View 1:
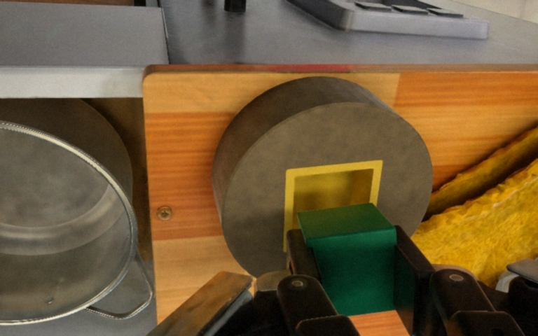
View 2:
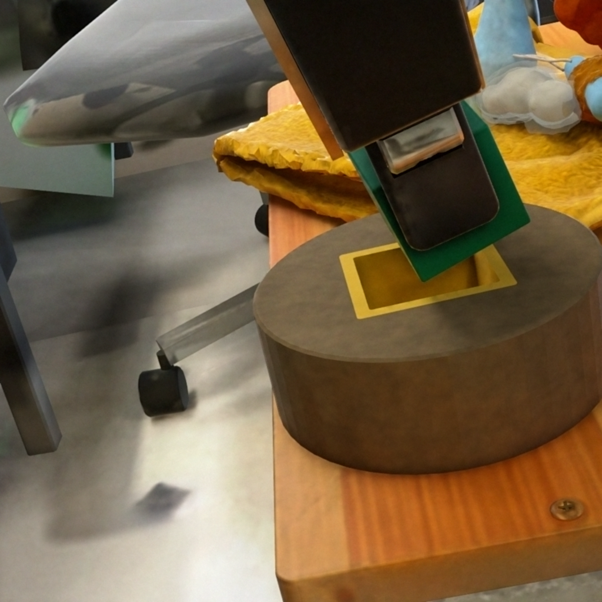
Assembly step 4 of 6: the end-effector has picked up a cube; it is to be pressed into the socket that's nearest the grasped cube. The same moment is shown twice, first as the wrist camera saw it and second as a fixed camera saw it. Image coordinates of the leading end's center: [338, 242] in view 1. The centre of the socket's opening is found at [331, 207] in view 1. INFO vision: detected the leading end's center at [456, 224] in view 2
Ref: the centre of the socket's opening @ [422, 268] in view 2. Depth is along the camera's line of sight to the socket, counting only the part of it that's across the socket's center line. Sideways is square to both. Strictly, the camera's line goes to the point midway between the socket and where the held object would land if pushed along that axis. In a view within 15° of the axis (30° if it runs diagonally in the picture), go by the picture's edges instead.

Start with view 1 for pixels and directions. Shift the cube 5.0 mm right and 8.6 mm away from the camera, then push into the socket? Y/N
No. That move goes the wrong way. Tilt the cube's rear end 19° away from the camera, pivoting on its leading end. Twist it 5° clockwise, as seen from its rear end. Move the cube 5.0 mm right and 8.6 mm toward the camera. Then slide it straight in.
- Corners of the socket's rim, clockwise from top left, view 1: [294, 176], [374, 168], [364, 234], [291, 244]
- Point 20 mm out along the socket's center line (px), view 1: [350, 237]
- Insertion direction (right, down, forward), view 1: [-0.22, -0.47, 0.85]
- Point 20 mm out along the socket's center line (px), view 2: [410, 195]
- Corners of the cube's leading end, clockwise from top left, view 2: [387, 226], [486, 169], [532, 222], [423, 284]
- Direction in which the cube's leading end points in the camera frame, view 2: [0.45, 0.69, 0.57]
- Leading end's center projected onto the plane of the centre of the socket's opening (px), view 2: [461, 260]
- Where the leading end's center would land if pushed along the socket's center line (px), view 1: [329, 228]
